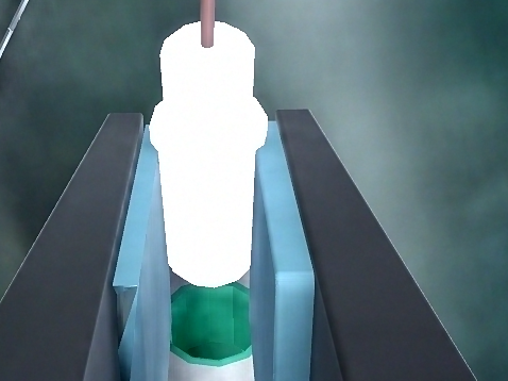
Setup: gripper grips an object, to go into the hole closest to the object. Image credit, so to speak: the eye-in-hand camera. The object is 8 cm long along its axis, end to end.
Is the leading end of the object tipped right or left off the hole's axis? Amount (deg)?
left, 1°
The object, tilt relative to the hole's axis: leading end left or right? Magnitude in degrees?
left, 1°
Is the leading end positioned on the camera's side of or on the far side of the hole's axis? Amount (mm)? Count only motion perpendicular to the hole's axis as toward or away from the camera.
far side, 4 mm
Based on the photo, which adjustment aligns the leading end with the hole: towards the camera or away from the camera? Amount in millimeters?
towards, 4 mm
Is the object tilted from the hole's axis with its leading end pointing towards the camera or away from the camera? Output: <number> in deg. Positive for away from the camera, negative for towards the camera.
6
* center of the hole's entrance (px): [213, 320]
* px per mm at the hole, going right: 7.1
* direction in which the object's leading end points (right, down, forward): [0.03, 0.63, 0.78]
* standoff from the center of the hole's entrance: 8 mm
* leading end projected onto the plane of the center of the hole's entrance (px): [212, 301]
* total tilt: 6°
